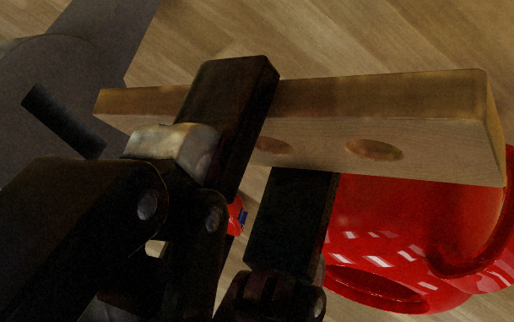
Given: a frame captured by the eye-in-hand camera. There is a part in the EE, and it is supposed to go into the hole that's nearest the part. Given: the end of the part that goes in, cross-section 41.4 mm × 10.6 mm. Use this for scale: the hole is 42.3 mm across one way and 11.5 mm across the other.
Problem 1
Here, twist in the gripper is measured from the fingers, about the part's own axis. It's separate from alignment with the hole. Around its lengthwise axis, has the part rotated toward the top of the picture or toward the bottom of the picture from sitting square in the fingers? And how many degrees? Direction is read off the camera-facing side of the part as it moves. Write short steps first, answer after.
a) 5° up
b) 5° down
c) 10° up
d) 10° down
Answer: Across its leading end, its midline runs from (130, 138) to (138, 113)
Square in the fingers, that would run from (128, 137) to (139, 114)
So it's rolled about 10° toward the bottom of the picture
=> d
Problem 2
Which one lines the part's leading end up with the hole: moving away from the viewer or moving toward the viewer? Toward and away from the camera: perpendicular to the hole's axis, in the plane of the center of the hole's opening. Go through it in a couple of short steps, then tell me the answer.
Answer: Leading end at (134, 125), hole at (67, 125)
Gap along the axis ≈ 33.0 mm
Pushed straight in, it lands at (76, 124)
Its miss has a component of 8.7 px away from the viewer
Scale that way ≈ 2.1 px/mm
Offset = 8.7 / 2.1 = 4.1 mm
=> Toward
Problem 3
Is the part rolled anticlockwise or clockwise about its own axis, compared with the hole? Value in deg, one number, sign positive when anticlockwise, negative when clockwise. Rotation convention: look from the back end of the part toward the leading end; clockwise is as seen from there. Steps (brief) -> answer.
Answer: Across its leading end, its midline runs from (130, 138) to (138, 113)
Matched to the hole, that would run from (128, 137) to (140, 114)
So it's rolled about 13° anticlockwise
=> 13
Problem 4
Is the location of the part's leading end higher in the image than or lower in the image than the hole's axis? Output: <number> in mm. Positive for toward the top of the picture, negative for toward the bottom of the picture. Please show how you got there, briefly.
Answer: Leading end at (134, 125), hole at (67, 125)
Gap along the axis ≈ 33.0 mm
Pushed straight in, it lands at (76, 124)
Its miss has a component of 1.7 px toward the top of the picture
Scale that way ≈ 2.53 px/mm
Offset = 1.7 / 2.53 = 0.7 mm
=> 0.7
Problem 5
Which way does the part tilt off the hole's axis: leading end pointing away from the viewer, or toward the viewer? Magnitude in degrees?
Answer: 1° away
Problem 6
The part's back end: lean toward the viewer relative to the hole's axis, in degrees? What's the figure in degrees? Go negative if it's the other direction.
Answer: 1
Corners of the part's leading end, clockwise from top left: (98, 88), (171, 133), (164, 157), (88, 114)
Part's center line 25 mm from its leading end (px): (186, 126)
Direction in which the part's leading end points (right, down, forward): [-0.80, -0.02, 0.60]
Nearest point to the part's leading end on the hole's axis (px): (125, 127)
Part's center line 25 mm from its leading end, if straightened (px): (187, 127)
